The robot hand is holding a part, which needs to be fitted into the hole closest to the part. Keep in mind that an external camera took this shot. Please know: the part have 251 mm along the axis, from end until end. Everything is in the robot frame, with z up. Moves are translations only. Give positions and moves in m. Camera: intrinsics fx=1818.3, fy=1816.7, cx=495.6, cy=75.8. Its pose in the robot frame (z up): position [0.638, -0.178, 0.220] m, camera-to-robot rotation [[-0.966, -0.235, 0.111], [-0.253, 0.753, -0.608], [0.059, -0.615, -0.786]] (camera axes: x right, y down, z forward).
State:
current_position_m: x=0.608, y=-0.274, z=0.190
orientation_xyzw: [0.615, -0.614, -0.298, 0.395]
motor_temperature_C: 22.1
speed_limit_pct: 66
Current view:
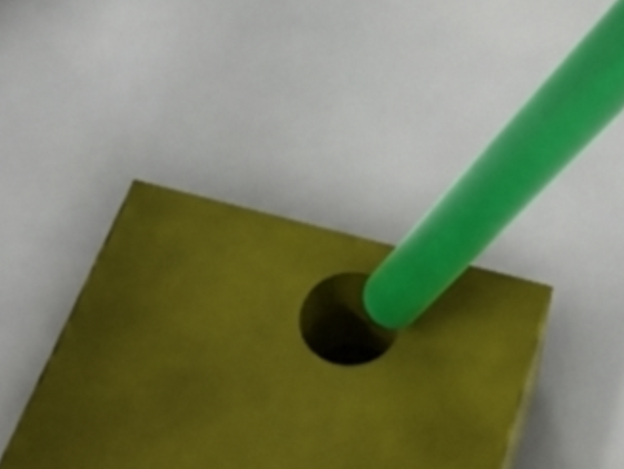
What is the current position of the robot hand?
x=0.608, y=-0.274, z=0.190
